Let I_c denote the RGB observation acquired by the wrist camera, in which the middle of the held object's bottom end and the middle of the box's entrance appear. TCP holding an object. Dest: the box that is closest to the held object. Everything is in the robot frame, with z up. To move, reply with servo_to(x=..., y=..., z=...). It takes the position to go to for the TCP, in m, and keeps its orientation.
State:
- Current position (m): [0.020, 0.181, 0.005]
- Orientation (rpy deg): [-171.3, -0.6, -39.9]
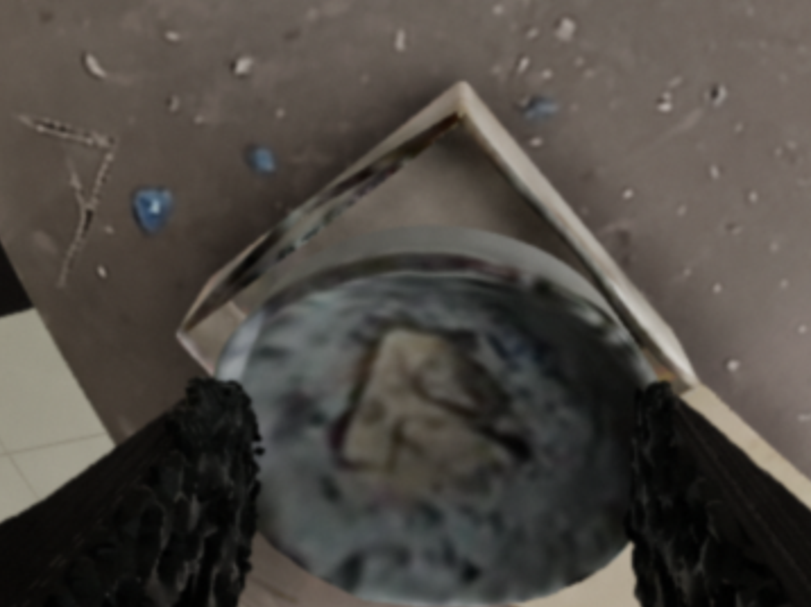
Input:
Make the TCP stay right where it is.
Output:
servo_to(x=0.020, y=0.181, z=0.005)
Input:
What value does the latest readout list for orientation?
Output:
[-171.3, -0.6, -39.9]
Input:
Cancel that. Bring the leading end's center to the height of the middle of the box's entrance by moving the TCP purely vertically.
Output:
servo_to(x=0.020, y=0.181, z=-0.006)
